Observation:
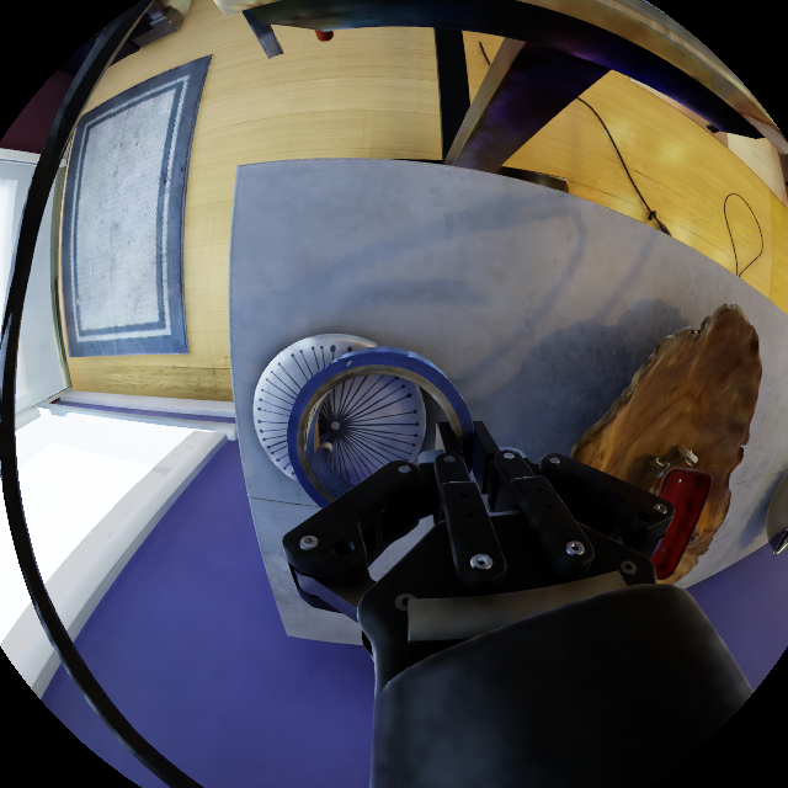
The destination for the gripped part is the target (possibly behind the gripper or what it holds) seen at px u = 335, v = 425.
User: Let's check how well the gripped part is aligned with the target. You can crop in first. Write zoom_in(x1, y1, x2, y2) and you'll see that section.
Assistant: zoom_in(180, 150, 620, 590)
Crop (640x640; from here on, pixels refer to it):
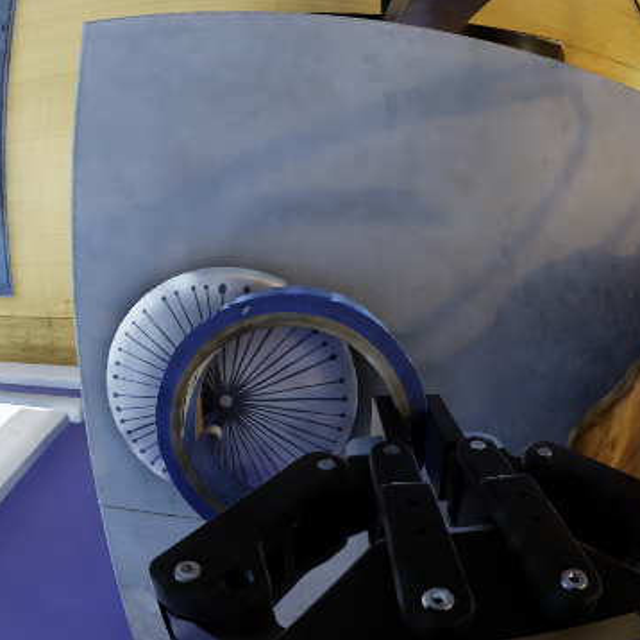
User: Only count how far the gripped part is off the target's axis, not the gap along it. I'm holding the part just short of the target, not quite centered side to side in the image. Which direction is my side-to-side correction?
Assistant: Leftward.
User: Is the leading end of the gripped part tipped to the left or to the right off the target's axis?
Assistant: right
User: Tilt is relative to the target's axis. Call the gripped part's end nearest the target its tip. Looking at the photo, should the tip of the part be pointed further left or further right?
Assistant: It should be pointed further left.
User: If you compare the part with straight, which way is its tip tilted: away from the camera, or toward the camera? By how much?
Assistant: Away from the camera, 6 degrees
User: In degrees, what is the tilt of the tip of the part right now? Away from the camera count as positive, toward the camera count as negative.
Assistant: +6°
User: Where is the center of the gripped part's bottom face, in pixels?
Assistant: [293, 411]
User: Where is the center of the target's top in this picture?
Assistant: [226, 401]
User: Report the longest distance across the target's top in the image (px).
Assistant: 255
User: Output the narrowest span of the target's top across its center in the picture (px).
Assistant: 227
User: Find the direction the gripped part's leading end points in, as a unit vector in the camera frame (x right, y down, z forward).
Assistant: [0.00, -0.24, 0.97]
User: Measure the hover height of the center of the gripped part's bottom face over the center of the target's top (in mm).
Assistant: 6.9
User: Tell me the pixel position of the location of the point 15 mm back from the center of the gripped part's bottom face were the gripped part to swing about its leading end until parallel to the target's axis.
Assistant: [291, 430]
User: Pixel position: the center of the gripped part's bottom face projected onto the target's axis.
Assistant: [223, 408]
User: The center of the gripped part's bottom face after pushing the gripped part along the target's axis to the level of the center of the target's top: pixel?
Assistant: [293, 403]
